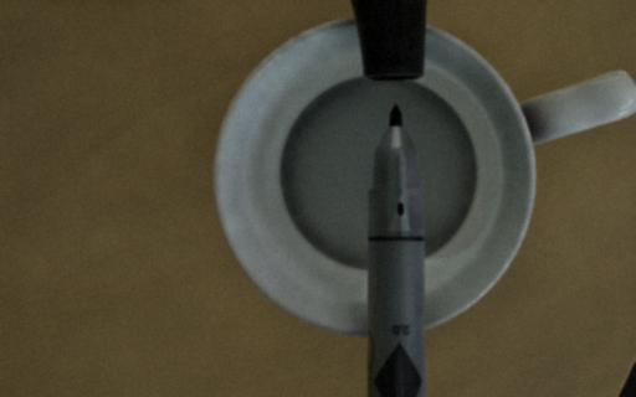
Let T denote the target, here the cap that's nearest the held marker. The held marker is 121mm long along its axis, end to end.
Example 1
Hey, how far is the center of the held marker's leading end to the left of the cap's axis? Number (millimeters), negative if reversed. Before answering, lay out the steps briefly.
Leading end at (395, 102), cap at (393, 77)
Gap along the axis ≈ 6.6 mm
Pushed straight in, it lands at (395, 78)
Its miss has a component of 2.4 px right
Scale that way ≈ 3.72 px/mm
Offset = 2.4 / 3.72 = 0.6 mm
Final answer: -0.6
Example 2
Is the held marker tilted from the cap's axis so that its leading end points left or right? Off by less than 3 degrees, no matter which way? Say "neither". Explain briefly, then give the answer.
Leading end at (395, 102)
50 mm back along its center line: (395, 287)
If it were straight, that would be at (394, 284)
The difference has a component of 1.8 px right
At about 3.69 px/mm, that's 1.8 / 3.69 = 0.5 mm
Its rear end leans asin(0.5 / 50) = 1° that way, so its leading end points left
Final answer: neither
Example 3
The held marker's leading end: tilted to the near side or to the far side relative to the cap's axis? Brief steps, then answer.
If it were straight, the held marker would be seen about 86° from end-on
It's seen about 79° from end-on
Its rear end leans 86 - 79 = 7° to the near side, so its leading end points to the far side
Final answer: Far side
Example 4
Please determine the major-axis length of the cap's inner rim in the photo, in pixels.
52 px
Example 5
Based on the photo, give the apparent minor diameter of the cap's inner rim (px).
5 px
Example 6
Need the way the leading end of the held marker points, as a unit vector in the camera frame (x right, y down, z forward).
[0.01, -1.00, 0.06]
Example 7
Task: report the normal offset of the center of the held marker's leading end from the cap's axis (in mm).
1.7 mm
